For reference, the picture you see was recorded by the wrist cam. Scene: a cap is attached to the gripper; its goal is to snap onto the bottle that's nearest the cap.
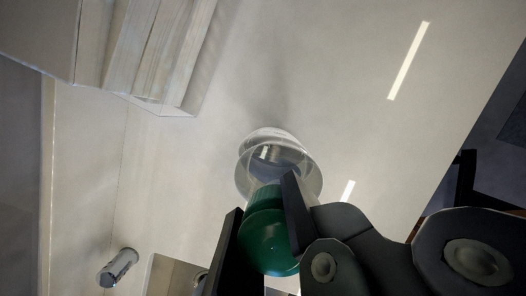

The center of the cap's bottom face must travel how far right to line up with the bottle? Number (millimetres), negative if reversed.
2.5

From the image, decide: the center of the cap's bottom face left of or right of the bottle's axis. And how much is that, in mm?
Left, 2.5 mm

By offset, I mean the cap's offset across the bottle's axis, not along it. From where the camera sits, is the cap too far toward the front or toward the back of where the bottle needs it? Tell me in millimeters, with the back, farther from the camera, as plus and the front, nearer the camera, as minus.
-1.8 mm

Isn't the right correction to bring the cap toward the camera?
No

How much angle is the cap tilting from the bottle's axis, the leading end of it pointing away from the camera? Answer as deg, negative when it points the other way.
-1

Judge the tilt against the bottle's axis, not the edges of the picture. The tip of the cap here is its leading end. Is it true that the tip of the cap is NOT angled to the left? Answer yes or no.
yes

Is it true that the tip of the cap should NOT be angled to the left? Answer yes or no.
no

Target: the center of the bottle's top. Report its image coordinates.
[280, 197]

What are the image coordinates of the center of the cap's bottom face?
[276, 212]

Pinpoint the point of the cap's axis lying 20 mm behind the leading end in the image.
[274, 245]

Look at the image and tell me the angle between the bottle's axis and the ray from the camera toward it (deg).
29 degrees

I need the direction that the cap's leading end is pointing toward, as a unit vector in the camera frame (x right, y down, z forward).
[0.12, -0.22, 0.97]

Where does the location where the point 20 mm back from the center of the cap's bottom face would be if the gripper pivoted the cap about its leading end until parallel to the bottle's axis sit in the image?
[278, 244]

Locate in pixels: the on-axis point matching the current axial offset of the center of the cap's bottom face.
[282, 215]

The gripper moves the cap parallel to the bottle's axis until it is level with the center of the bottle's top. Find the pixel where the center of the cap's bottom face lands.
[275, 194]
